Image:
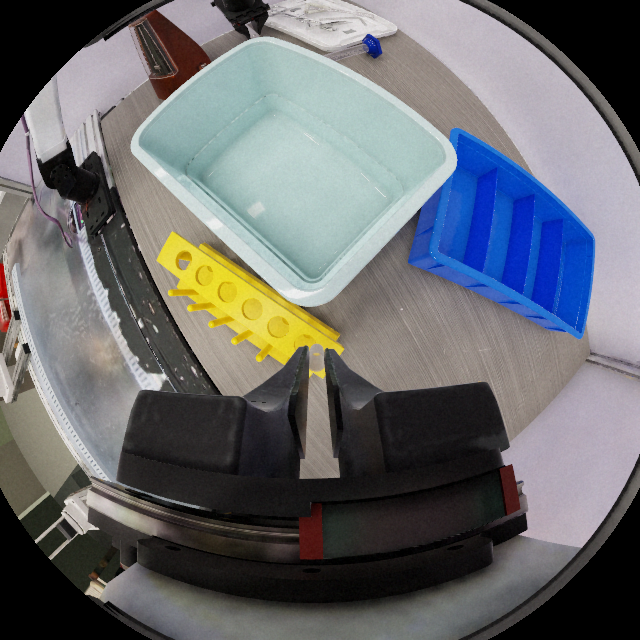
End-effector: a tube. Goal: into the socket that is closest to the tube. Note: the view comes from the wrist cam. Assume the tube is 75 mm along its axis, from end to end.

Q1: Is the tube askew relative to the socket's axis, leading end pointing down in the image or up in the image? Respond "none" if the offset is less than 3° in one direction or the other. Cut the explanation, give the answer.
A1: down
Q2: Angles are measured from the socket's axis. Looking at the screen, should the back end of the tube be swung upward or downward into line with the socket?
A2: downward
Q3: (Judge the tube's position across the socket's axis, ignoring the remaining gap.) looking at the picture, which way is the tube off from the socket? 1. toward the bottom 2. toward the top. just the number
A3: 2
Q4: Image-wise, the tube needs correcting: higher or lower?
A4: Lower
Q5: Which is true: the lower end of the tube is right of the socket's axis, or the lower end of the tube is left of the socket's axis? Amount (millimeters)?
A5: right, 12.0 mm
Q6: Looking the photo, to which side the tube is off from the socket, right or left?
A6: Right
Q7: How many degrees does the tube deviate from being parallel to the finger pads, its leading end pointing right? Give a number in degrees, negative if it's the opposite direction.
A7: 0
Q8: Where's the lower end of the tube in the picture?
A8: [316, 349]
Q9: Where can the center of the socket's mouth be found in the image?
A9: [304, 345]
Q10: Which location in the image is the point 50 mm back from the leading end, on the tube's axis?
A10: [316, 356]
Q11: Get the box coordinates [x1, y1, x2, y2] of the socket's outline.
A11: [294, 334, 315, 355]
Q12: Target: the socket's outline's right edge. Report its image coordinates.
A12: [316, 345]
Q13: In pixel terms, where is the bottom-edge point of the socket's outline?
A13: [305, 355]
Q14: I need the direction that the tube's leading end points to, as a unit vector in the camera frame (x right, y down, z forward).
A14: [-0.01, 0.02, 1.00]
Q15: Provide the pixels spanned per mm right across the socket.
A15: 1.0
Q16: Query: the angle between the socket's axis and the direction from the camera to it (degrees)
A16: 13°
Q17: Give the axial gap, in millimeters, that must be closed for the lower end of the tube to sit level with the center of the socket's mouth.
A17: Unclear from nearly end-on: about 19 to 45 mm. A look from the side would settle it.
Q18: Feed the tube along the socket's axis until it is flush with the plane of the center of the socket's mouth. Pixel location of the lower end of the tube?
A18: [317, 343]
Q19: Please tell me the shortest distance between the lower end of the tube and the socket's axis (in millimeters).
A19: 12.1 mm
